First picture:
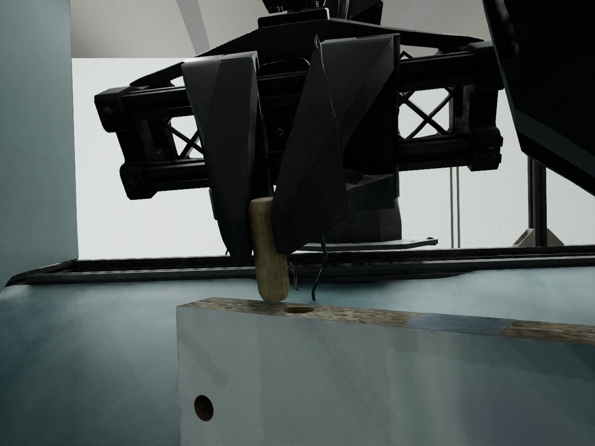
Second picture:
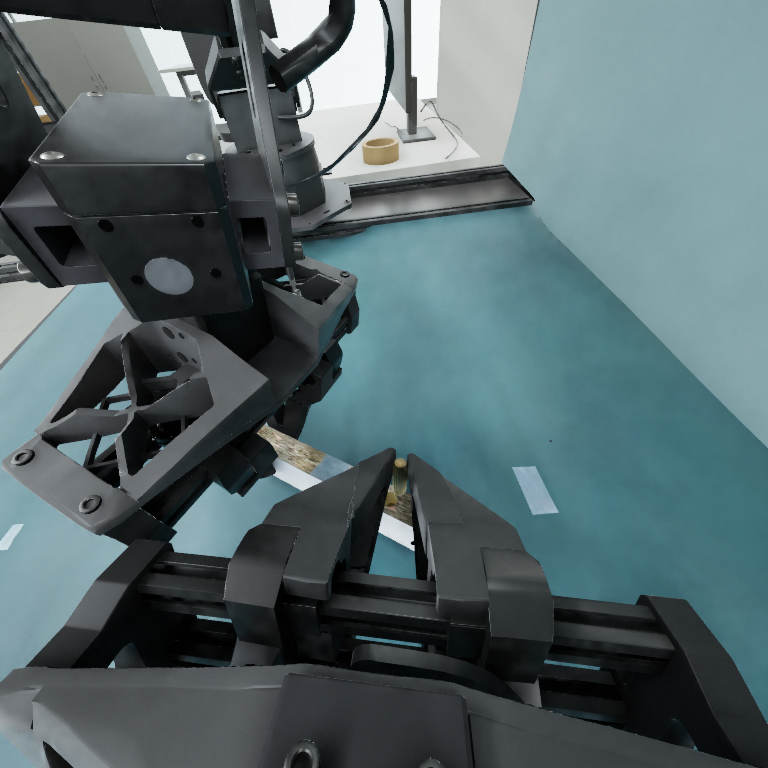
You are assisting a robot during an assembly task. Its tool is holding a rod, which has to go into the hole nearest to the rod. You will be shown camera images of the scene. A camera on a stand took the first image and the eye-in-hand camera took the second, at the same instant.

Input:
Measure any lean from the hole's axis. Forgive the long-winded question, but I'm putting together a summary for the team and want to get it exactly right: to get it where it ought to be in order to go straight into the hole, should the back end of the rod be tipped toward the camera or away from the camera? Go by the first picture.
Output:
Away
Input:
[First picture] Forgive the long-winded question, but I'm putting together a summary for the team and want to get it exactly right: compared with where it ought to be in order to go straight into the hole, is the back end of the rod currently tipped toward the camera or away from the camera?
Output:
Toward
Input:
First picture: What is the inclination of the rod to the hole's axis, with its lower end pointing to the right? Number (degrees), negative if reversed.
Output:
5
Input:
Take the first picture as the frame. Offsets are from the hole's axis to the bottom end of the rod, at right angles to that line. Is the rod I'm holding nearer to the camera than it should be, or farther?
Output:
It's nearer than it should be.
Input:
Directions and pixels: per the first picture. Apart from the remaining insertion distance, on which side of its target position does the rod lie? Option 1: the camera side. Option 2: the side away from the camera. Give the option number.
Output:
1
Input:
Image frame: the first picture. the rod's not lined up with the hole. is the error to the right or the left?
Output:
to the left
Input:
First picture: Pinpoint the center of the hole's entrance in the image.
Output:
(298, 310)
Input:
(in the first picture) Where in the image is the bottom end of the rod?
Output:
(275, 298)
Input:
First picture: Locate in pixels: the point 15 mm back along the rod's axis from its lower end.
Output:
(268, 239)
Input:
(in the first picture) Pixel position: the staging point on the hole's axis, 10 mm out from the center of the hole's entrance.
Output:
(297, 270)
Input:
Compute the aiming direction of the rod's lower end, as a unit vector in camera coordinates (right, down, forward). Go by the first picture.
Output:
[0.10, 0.97, 0.21]
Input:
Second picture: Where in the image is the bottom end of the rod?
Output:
(399, 490)
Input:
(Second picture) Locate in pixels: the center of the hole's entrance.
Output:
(389, 499)
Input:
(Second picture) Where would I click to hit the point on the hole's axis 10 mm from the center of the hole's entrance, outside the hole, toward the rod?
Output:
(388, 492)
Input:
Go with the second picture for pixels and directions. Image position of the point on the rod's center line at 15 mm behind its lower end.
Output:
(400, 474)
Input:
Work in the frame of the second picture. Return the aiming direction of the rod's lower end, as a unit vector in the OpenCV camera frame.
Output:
[0.01, 0.78, 0.62]
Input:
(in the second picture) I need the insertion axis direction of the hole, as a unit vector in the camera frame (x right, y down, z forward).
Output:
[0.08, 0.64, 0.76]
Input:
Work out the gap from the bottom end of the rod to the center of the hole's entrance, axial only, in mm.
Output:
3.8 mm
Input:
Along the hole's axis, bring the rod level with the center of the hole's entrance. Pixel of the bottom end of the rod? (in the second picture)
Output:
(399, 493)
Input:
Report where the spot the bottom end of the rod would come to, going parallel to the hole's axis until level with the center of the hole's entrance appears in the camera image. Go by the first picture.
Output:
(275, 313)
